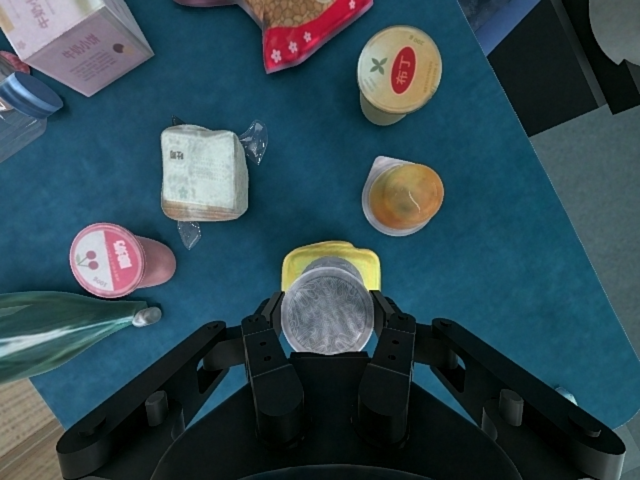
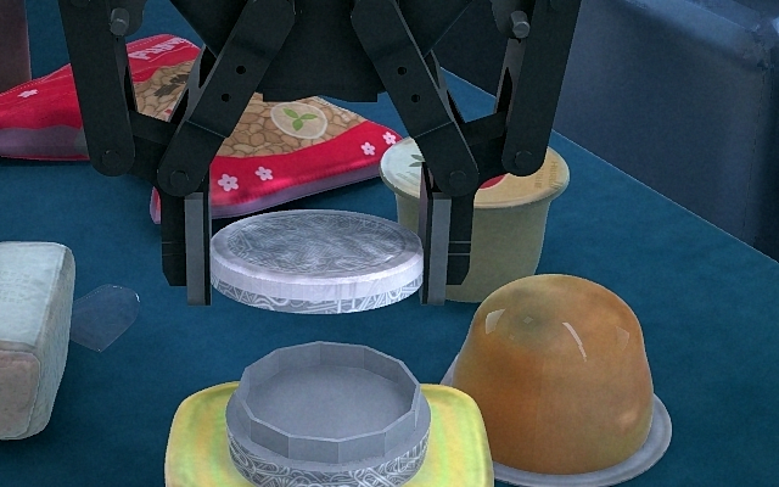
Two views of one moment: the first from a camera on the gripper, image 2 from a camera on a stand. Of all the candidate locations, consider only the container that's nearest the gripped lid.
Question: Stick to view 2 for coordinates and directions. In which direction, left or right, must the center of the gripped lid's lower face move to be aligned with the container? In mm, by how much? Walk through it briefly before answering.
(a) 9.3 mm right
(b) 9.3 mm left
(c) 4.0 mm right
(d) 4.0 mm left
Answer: Leading end at (316,274), container at (328,389)
Gap along the axis ≈ 39.5 mm
Pushed straight on, it lands at (315,388)
Its miss has a component of 13.4 px left
Scale that way ≈ 3.32 px/mm
Offset = 13.4 / 3.32 = 4.0 mm
Answer: c

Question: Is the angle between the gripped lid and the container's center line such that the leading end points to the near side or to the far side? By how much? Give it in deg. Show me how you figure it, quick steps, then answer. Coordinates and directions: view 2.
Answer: If it were straight, the gripped lid would be seen about 61° from end-on
It's seen about 69° from end-on
Its rear end leans 69 - 61 = 8° to the far side, so its leading end points to the near side
Answer: 8° to the near side
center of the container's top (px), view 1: (331,292)
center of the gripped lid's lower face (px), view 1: (327,311)
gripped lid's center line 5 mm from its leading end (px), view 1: (327,313)
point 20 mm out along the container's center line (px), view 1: (332,300)
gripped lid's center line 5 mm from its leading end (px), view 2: (316,257)
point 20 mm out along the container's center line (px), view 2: (329,332)
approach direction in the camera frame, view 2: [-0.03, 0.88, 0.47]
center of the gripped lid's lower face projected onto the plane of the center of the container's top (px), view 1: (326,292)
